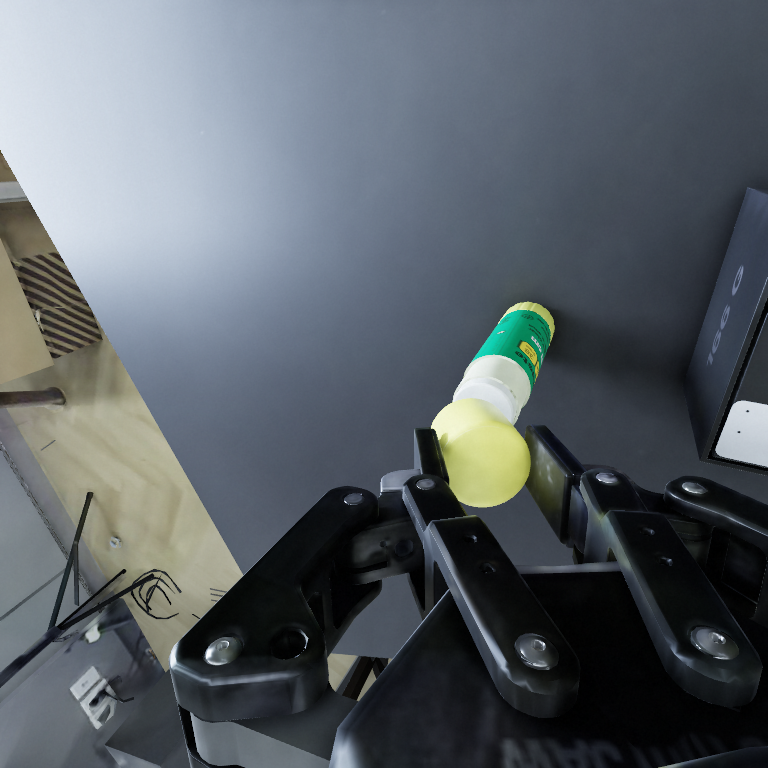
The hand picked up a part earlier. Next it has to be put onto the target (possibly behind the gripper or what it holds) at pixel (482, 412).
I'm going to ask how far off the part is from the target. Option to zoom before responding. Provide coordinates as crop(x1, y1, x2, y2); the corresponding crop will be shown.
crop(360, 330, 530, 500)
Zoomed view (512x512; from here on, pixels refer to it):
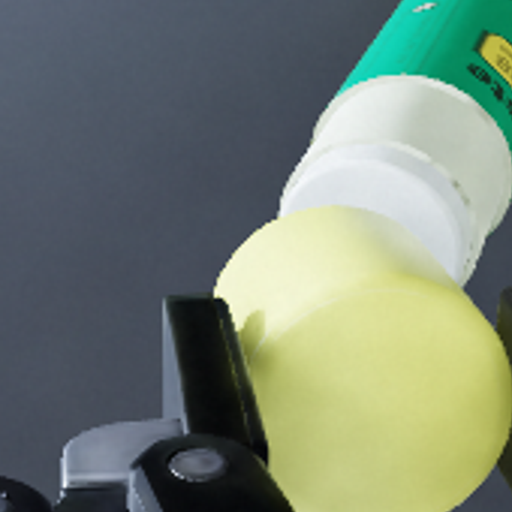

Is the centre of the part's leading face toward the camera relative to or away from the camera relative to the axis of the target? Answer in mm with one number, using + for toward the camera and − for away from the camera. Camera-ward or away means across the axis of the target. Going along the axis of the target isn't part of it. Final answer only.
-5.5

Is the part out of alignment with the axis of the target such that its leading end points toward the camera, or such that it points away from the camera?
away

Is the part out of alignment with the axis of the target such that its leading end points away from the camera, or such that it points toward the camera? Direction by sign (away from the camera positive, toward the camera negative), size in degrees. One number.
21

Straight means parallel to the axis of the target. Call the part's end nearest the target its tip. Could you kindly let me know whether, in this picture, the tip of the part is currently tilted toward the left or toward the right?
The tip is tilted toward the left.

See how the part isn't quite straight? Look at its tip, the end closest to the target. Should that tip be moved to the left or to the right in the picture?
Right

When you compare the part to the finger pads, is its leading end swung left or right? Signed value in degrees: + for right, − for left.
0
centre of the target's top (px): (367, 247)
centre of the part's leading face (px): (330, 321)
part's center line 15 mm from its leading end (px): (352, 364)
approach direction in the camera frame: [0.40, -0.40, 0.82]
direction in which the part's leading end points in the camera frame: [-0.01, -0.23, 0.97]
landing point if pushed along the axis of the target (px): (352, 278)
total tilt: 27 deg
